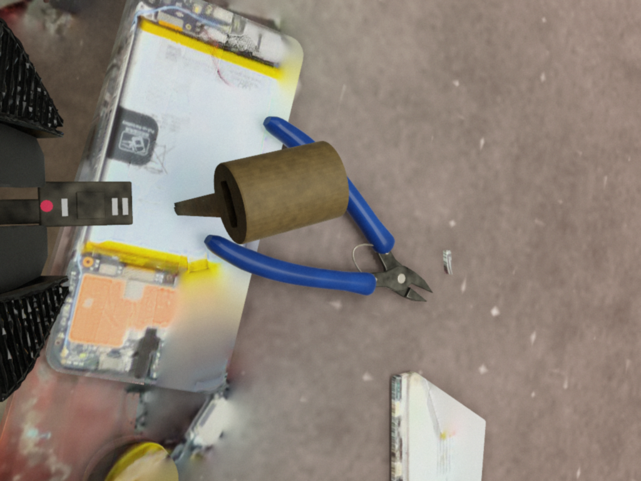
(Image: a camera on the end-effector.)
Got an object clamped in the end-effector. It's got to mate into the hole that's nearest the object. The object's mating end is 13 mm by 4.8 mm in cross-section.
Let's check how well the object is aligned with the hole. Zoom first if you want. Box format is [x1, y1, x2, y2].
[0, 30, 390, 420]
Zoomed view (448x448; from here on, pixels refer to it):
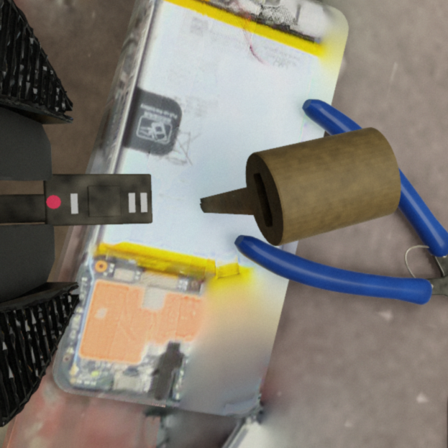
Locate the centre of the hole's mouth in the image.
(263, 200)
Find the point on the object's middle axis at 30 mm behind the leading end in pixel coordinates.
(26, 200)
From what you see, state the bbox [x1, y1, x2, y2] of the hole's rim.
[253, 173, 272, 226]
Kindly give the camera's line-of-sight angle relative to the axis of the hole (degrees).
72°
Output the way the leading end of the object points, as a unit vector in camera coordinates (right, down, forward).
[0.90, -0.04, 0.44]
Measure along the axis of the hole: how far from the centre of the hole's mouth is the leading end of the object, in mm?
31 mm
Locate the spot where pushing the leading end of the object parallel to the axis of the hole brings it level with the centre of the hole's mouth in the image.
(260, 173)
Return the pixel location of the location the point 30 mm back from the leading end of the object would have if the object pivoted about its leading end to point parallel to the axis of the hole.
(31, 226)
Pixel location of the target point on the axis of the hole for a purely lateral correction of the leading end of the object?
(156, 226)
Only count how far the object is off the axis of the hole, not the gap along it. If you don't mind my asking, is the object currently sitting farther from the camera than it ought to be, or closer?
closer
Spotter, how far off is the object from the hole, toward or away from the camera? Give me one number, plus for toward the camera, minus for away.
+3 mm
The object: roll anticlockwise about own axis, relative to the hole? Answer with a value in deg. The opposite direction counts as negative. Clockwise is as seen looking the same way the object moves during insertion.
-1
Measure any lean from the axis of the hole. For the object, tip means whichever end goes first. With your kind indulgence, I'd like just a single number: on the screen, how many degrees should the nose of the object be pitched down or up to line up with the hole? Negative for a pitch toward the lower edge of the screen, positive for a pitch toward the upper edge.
+12°
